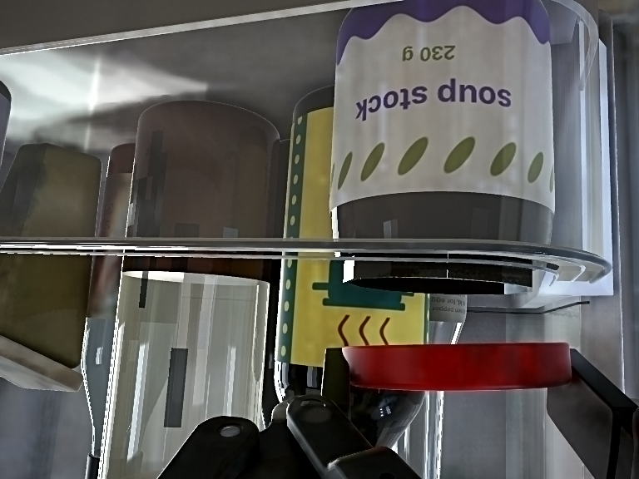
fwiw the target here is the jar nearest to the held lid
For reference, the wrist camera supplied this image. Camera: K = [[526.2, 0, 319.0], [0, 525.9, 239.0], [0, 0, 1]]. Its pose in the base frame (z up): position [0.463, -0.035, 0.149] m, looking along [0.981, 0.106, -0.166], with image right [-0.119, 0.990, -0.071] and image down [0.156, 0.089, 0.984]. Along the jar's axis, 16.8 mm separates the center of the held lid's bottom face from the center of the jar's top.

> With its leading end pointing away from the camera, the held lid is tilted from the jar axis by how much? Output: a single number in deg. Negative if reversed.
1.0
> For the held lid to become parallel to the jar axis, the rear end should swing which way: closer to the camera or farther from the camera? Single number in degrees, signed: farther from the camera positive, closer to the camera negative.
1.0
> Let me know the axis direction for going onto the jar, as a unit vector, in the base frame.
[0.00, 0.00, -1.00]
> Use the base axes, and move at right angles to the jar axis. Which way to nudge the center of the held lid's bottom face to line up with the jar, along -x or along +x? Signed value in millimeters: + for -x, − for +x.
-5.9
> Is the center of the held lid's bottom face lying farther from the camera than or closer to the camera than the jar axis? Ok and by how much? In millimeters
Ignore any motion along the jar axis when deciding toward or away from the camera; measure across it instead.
Unclear from this view: somewhere between 15.0 mm closer and 0.0 mm. A closer look or another angle would help.
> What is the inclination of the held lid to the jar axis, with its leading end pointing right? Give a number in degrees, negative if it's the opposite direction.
-5.4
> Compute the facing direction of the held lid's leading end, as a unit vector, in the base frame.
[0.05, -0.08, -1.00]
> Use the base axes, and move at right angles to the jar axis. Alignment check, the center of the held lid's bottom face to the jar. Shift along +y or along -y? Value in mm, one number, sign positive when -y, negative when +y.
2.9
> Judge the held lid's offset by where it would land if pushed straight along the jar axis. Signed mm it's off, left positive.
-4.7 mm
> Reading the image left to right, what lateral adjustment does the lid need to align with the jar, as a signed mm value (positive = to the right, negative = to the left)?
-4.7 mm
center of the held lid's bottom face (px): [449, 344]
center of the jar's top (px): [435, 288]
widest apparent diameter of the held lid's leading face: 226 px
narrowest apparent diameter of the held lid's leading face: 1 px
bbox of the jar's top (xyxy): [344, 277, 532, 296]
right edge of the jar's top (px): [534, 293]
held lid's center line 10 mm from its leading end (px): [452, 379]
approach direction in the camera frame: [0.07, -0.98, 0.17]
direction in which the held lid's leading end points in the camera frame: [-0.02, -0.98, 0.20]
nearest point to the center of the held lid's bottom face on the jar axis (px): [434, 342]
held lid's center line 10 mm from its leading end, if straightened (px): [448, 379]
